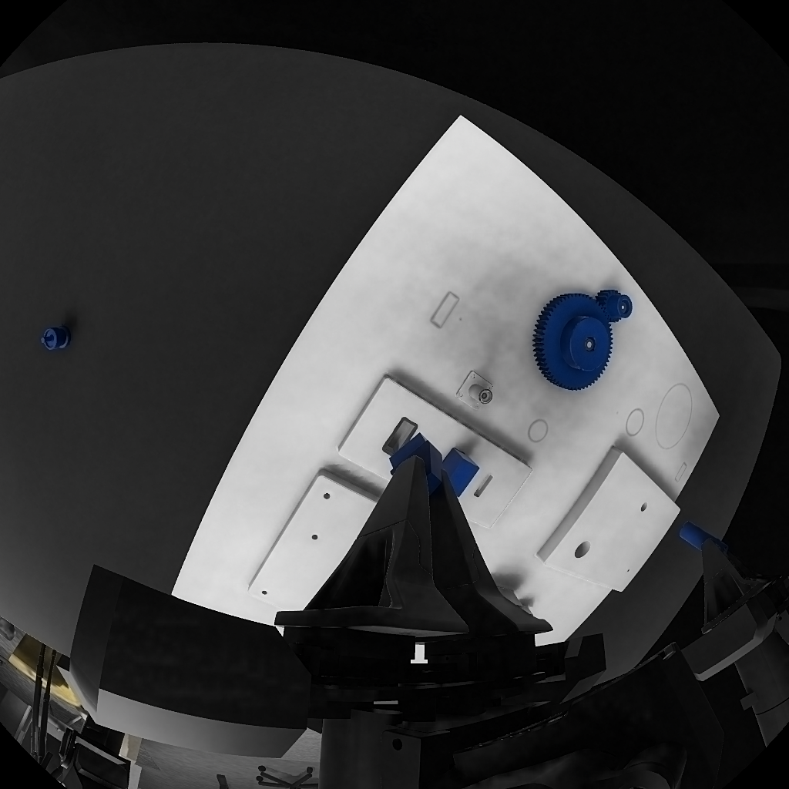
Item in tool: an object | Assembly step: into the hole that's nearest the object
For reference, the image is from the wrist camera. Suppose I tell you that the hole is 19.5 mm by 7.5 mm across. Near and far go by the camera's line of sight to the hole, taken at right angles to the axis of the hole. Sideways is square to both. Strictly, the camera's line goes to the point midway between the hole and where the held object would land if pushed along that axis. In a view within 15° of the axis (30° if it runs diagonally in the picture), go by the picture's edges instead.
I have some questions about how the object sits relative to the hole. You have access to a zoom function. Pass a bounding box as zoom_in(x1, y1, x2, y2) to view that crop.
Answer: zoom_in(340, 360, 470, 490)
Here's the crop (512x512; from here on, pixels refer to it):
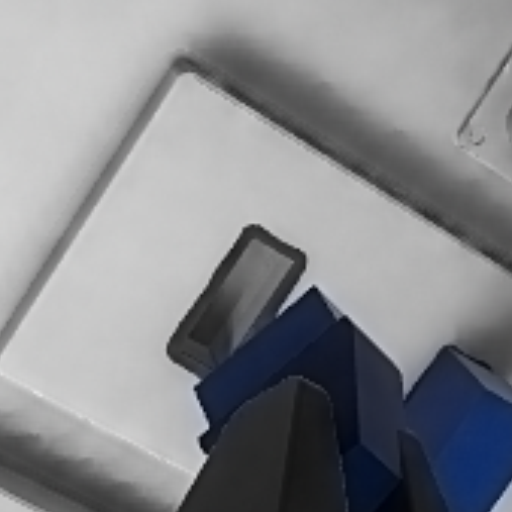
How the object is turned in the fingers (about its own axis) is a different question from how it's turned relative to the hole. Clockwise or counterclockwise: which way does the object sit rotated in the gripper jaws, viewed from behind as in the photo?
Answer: Clockwise
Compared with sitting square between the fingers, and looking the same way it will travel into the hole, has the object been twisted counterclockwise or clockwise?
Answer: clockwise
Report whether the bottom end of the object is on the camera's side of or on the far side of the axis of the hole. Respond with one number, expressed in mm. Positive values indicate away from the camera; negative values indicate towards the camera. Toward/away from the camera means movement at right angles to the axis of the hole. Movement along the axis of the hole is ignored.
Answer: -7.7
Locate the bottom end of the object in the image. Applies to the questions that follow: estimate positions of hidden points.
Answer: (270, 353)
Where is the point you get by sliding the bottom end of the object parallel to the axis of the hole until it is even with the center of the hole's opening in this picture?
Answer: (214, 260)
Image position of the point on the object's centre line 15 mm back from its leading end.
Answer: (311, 429)
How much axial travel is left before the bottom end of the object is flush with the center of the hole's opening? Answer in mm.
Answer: 35.1 mm
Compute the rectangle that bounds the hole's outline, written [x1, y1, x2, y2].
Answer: [177, 236, 296, 374]
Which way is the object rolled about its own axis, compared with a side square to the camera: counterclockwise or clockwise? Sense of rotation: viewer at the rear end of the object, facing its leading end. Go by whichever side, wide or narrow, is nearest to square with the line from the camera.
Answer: counterclockwise
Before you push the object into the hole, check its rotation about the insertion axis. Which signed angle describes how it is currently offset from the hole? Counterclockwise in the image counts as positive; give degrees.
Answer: -15°
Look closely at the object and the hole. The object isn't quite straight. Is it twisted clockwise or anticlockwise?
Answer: clockwise
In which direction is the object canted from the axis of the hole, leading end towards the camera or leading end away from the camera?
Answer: towards
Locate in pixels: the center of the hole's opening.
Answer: (236, 306)
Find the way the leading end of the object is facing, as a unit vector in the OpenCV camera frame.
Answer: [-0.26, -0.41, 0.87]
